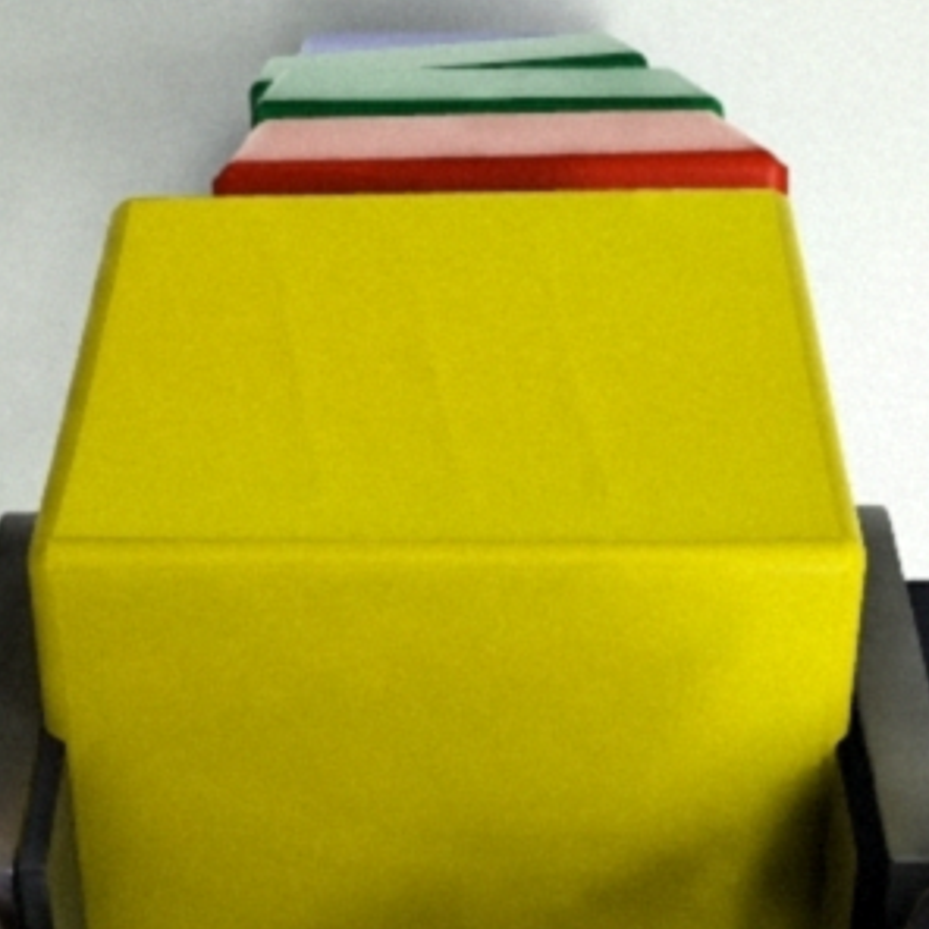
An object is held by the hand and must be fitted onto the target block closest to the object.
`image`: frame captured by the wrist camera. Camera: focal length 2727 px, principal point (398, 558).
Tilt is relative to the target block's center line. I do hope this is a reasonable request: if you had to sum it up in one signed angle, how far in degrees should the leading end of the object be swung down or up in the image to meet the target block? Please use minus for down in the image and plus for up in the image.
-20°

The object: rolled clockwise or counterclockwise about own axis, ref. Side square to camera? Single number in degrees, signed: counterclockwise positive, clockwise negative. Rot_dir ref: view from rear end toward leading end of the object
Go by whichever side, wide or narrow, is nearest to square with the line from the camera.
0

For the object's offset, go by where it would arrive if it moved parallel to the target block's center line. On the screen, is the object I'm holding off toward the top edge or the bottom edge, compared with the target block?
top

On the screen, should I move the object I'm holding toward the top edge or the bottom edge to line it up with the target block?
bottom
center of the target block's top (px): (502, 438)
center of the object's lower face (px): (451, 474)
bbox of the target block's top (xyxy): [207, 150, 790, 711]
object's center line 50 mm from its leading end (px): (457, 891)
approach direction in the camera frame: [0.01, -0.24, 0.97]
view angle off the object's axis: 32°

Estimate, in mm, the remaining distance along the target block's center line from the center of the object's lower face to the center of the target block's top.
Hard to tell when looking along the axis: probably 17 to 42 mm. A side view would help.
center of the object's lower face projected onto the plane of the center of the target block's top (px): (448, 412)
